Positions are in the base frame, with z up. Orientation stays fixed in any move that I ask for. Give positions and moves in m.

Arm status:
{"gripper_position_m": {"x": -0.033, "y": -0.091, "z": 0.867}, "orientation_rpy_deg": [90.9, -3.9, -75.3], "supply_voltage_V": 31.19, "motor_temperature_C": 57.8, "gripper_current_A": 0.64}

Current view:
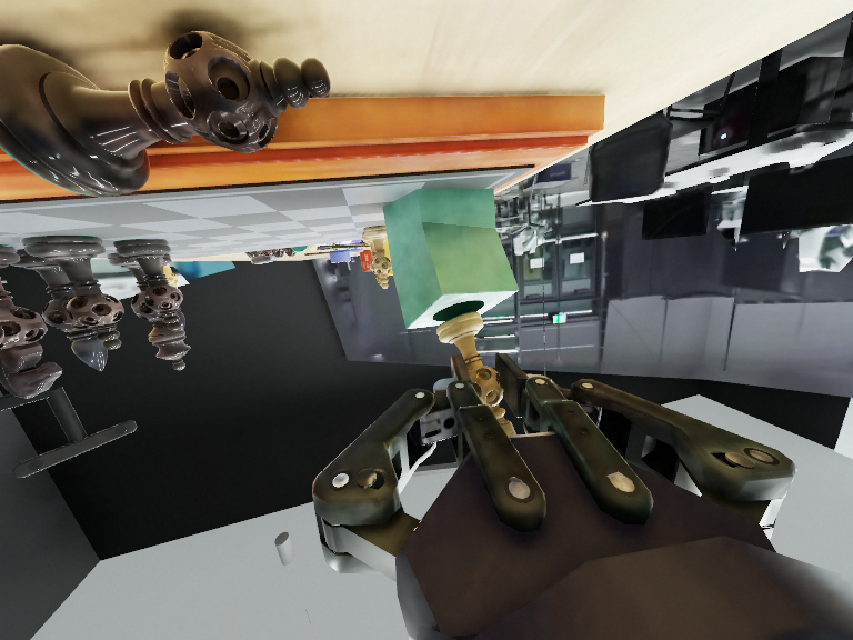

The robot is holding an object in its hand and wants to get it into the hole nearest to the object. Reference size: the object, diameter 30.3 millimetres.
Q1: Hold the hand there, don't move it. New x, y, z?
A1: {"x": -0.033, "y": -0.091, "z": 0.867}

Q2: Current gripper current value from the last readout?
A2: 0.64 A
